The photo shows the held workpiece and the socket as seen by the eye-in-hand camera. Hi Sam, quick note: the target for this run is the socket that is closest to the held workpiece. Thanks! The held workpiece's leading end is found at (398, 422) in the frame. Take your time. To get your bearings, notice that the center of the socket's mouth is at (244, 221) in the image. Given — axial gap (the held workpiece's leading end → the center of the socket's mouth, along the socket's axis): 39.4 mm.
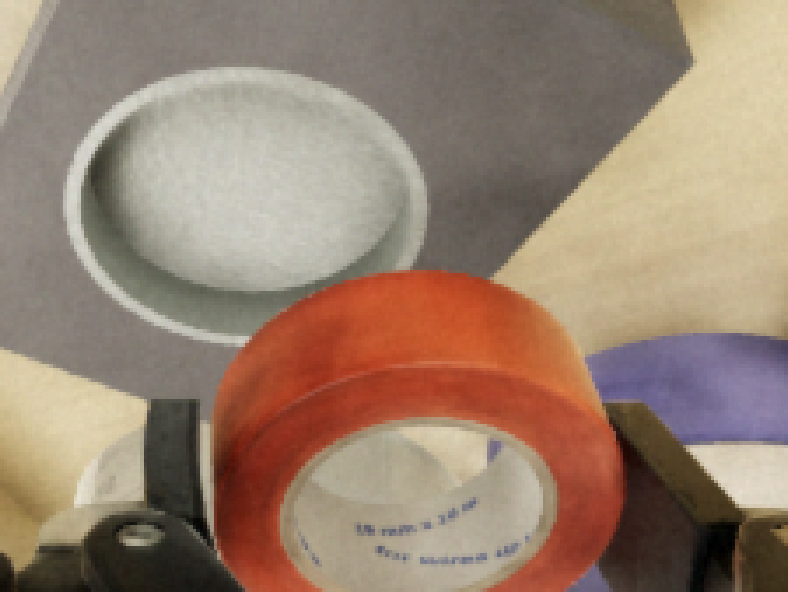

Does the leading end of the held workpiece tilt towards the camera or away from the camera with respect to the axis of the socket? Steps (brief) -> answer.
Leading end at (398, 422)
10 mm back along its center line: (407, 472)
If it were straight, that would be at (401, 479)
The difference has a component of 6.6 px towards the camera
At about 4.48 px/mm, that's 6.6 / 4.48 = 1.5 mm
Its tail end leans asin(1.5 / 10) = 9° that way, so its leading end points away from the camera
So: Away

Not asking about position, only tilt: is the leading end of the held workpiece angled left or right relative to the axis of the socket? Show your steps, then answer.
Leading end at (398, 422)
10 mm back along its center line: (407, 472)
If it were straight, that would be at (401, 479)
The difference has a component of 6.2 px right
At about 7.43 px/mm, that's 6.2 / 7.43 = 0.8 mm
Its tail end leans asin(0.8 / 10) = 5° that way, so its leading end points left
So: Left

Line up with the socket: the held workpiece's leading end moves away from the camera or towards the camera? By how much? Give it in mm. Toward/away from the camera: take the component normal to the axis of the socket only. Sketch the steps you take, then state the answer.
Leading end at (398, 422), socket at (244, 221)
Gap along the axis ≈ 39.4 mm
Pushed straight in, it lands at (389, 236)
Its miss has a component of 14.3 px away from the camera
Scale that way ≈ 4.61 px/mm
Offset = 14.3 / 4.61 = 3.1 mm
So: Towards, 3.1 mm

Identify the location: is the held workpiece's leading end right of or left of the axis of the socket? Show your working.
Leading end at (398, 422), socket at (244, 221)
Gap along the axis ≈ 39.4 mm
Pushed straight in, it lands at (389, 236)
Its miss has a component of 145.5 px right
Scale that way ≈ 6.14 px/mm
Offset = 145.5 / 6.14 = 23.7 mm
So: Right

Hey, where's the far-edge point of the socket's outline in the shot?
(249, 336)

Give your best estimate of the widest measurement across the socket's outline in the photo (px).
333 px

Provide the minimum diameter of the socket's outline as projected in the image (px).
253 px

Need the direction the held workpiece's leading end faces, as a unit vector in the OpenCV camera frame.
[-0.01, -0.63, 0.78]
